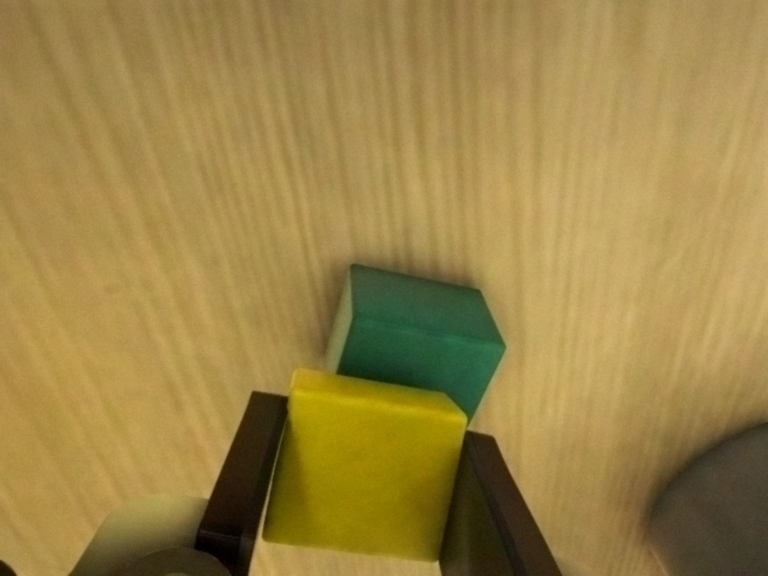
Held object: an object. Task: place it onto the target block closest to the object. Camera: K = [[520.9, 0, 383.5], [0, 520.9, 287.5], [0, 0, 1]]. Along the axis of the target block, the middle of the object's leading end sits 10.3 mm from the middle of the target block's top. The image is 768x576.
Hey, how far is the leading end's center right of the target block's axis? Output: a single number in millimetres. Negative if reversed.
-12
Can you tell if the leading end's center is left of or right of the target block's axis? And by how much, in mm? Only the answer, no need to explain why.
left, 12 mm
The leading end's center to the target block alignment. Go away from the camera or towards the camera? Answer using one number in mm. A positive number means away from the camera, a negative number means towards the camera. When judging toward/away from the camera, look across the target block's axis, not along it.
-4
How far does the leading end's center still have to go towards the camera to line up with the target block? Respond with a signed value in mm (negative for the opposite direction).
4
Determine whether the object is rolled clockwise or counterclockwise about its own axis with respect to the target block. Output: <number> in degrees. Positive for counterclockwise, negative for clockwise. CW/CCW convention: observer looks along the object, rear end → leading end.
1
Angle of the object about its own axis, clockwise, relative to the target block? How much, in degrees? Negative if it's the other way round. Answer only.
-1
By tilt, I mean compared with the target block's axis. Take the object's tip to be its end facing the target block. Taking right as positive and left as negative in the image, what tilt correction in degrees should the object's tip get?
6°
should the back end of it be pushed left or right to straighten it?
left
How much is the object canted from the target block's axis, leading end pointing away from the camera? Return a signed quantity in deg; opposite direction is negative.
27
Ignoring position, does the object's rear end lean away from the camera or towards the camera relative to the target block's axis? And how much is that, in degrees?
towards, 27 degrees
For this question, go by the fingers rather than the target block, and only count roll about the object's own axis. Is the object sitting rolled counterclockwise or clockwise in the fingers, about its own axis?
counterclockwise
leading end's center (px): (359, 444)
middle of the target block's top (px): (411, 390)
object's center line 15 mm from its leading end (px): (366, 474)
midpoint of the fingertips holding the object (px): (363, 446)
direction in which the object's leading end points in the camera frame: [-0.13, -0.05, 0.99]
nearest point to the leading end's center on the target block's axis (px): (417, 424)
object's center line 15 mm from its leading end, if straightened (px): (362, 507)
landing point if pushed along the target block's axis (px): (357, 409)
